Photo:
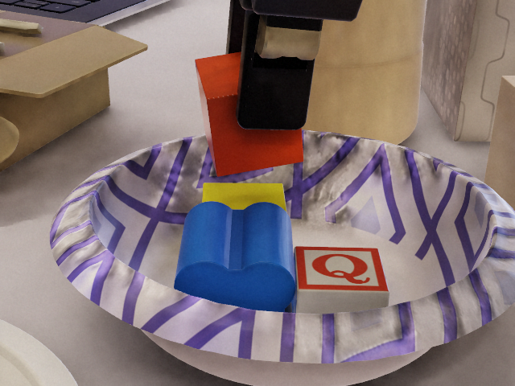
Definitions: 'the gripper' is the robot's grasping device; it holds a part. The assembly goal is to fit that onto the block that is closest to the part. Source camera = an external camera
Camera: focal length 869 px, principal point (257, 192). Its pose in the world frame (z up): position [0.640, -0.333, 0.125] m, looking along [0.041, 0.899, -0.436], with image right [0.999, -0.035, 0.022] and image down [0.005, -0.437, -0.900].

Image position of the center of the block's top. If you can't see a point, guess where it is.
(243, 199)
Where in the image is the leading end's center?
(252, 147)
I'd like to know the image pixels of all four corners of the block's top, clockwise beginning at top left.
(202, 181), (283, 182), (288, 219), (200, 219)
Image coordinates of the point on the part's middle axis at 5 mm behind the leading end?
(251, 134)
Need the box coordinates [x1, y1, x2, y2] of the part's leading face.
[204, 119, 304, 177]
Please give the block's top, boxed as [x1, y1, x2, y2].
[200, 181, 288, 219]
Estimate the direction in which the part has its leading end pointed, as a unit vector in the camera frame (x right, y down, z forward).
[0.09, 0.81, 0.57]
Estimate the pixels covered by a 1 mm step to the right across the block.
2.9
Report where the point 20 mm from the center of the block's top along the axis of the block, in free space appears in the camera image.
(244, 146)
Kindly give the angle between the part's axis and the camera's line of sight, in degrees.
58 degrees
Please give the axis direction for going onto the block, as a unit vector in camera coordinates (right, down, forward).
[-0.02, 0.90, 0.44]
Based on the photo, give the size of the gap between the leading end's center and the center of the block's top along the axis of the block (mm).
20 mm
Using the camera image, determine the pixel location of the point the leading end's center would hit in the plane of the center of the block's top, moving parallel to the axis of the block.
(251, 199)
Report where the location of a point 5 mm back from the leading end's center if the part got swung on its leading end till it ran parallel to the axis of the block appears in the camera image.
(253, 133)
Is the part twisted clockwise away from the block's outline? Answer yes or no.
No
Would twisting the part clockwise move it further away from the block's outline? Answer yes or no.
No
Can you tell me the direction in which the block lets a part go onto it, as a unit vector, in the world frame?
[0.00, 0.00, -1.00]
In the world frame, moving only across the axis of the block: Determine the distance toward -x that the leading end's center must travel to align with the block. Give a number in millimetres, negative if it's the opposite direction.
3
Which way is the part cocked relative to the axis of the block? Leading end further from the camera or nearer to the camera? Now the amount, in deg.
further, 9 degrees
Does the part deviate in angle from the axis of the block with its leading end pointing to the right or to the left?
right
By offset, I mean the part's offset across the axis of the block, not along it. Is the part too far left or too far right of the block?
right
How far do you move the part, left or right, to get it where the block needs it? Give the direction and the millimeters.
3 mm left
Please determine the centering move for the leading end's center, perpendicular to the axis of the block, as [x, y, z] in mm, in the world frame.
[-2.7, -0.6, 0.0]
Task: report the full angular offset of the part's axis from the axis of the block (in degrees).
11 degrees
